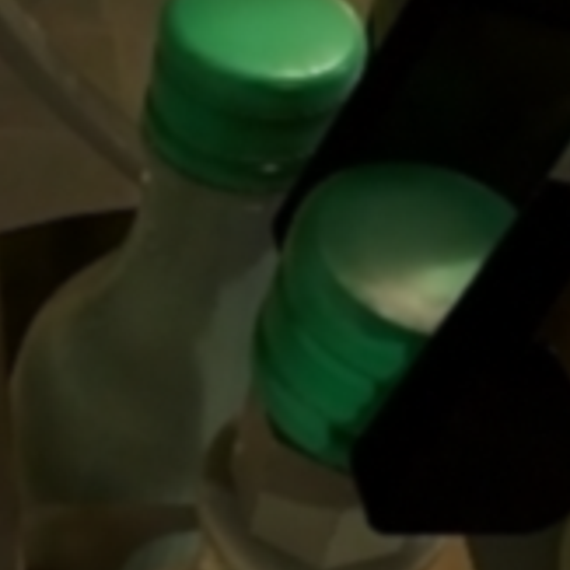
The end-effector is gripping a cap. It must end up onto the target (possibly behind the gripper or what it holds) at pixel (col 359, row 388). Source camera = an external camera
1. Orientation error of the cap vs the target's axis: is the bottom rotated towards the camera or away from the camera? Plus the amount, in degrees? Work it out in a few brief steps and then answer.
Bottom at (378, 372)
10 mm back along its center line: (408, 300)
If it were straight, that would be at (401, 300)
The difference has a component of 2.8 px away from the camera
At about 7.83 px/mm, that's 2.8 / 7.83 = 0.4 mm
Its upper end leans asin(0.4 / 10) = 2° that way, so its bottom points towards the camera
Answer: towards, 2 degrees
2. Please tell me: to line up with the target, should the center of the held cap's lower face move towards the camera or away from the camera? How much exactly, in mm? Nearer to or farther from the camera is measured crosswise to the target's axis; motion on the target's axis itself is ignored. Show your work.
Bottom at (378, 372), target at (359, 388)
Gap along the axis ≈ 1.7 mm
Pushed straight on, it lands at (374, 383)
Its miss has a component of 9.1 px away from the camera
Scale that way ≈ 8.1 px/mm
Offset = 9.1 / 8.1 = 1.1 mm
Answer: towards, 1.1 mm
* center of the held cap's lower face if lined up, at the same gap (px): (362, 377)
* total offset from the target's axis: 1.7 mm
